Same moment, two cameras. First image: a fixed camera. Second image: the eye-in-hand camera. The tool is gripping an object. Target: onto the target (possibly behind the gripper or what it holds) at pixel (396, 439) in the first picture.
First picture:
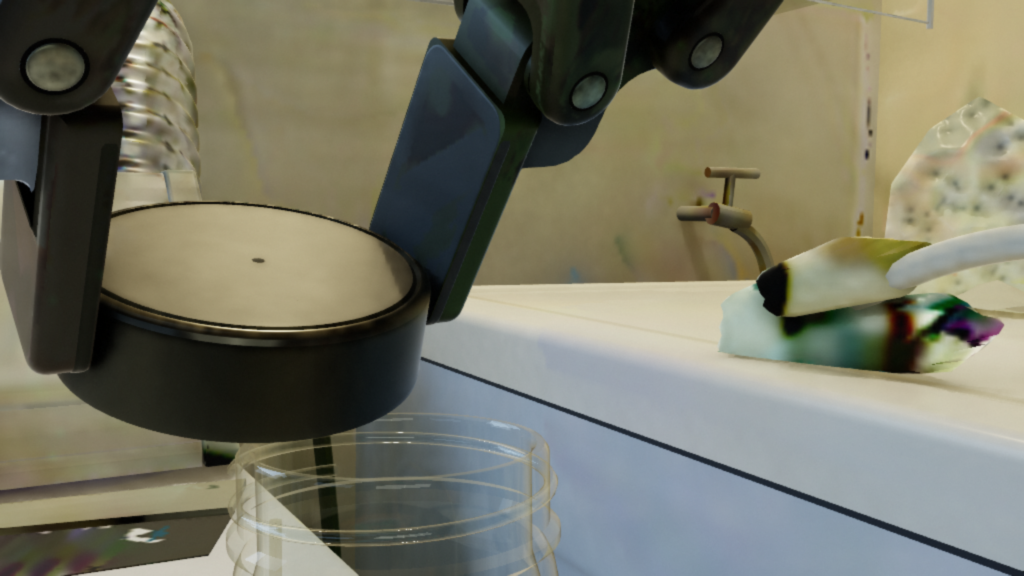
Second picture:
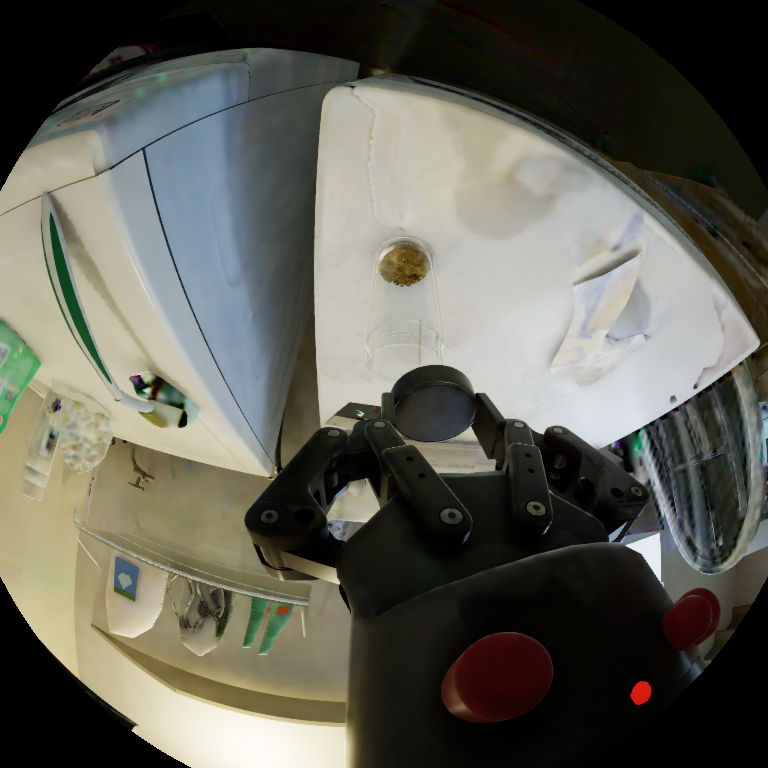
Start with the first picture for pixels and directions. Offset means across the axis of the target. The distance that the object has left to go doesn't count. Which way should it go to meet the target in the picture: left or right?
Right
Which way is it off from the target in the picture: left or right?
Left
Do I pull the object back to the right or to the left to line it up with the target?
right
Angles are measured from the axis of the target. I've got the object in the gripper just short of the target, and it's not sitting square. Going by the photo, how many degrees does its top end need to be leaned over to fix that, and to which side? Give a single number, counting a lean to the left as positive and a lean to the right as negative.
5.9°
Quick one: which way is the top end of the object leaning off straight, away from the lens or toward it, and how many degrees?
Toward the lens, 18.7°
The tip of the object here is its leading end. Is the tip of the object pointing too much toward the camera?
No
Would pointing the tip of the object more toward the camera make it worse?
No
